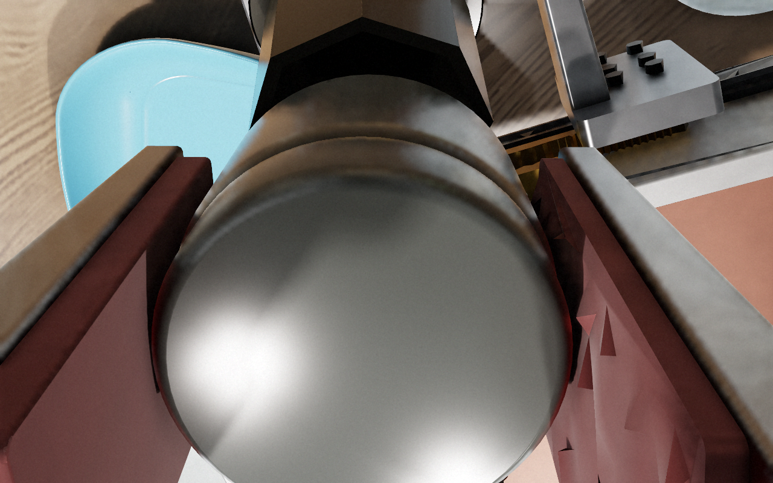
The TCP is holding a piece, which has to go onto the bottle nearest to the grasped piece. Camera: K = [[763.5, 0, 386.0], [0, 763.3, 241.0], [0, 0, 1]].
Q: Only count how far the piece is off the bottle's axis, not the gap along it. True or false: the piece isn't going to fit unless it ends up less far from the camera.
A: True
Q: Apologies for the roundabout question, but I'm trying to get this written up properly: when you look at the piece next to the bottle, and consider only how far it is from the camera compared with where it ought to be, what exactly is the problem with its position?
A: It's too far from the camera
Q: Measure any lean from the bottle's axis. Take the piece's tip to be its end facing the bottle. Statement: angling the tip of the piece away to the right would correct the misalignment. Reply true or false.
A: false
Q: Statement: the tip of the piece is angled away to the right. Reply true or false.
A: true
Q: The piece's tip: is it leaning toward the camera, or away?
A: away
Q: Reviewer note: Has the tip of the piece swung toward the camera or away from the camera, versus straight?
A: The tip has swung 22° away from the camera.
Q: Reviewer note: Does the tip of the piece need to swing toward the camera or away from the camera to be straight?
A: The tip needs to swing 22° toward the camera.
